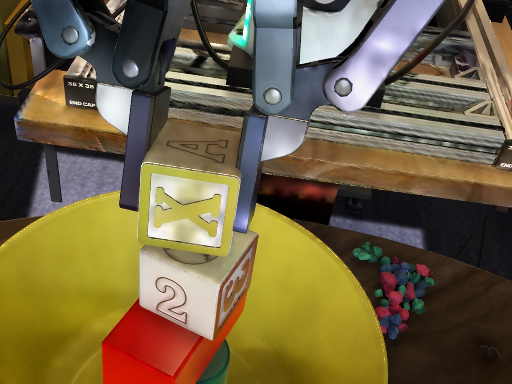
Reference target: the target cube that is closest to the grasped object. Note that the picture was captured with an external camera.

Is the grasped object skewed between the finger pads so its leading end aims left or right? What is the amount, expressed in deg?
0.0°
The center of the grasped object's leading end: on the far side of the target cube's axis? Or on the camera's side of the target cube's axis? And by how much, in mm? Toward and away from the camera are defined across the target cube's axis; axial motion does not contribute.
far side, 1.3 mm
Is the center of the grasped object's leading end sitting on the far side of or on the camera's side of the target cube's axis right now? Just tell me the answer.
far side
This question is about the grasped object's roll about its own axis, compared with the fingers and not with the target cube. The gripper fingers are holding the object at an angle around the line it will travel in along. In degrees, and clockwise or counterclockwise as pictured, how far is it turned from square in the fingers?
6.1 degrees, counterclockwise
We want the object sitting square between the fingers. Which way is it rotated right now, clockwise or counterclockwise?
Right now it's rotated counterclockwise, by 6.1°.
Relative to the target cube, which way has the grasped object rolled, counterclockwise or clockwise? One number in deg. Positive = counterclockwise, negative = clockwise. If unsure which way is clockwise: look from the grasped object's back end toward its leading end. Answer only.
21.6
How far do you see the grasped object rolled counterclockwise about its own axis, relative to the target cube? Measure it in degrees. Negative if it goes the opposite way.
21.6
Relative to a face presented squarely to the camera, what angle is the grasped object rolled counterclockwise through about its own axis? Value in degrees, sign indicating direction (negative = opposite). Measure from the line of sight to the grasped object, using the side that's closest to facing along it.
-4.4
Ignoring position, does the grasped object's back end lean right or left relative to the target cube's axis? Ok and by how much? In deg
right, 1.5°
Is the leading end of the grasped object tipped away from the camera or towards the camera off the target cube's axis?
towards
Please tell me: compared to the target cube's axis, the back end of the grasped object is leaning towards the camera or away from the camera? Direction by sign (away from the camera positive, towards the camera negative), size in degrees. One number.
10.0
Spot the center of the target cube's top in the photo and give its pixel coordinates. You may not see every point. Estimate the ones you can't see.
(201, 240)
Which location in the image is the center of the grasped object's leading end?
(189, 224)
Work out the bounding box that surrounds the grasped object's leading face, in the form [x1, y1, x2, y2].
[136, 194, 236, 258]
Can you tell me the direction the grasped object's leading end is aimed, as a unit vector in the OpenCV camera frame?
[-0.14, 0.84, 0.52]
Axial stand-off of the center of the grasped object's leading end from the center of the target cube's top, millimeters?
5.9 mm
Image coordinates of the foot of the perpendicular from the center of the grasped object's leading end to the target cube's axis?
(202, 228)
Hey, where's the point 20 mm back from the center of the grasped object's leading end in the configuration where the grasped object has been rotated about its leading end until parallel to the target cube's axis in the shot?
(192, 179)
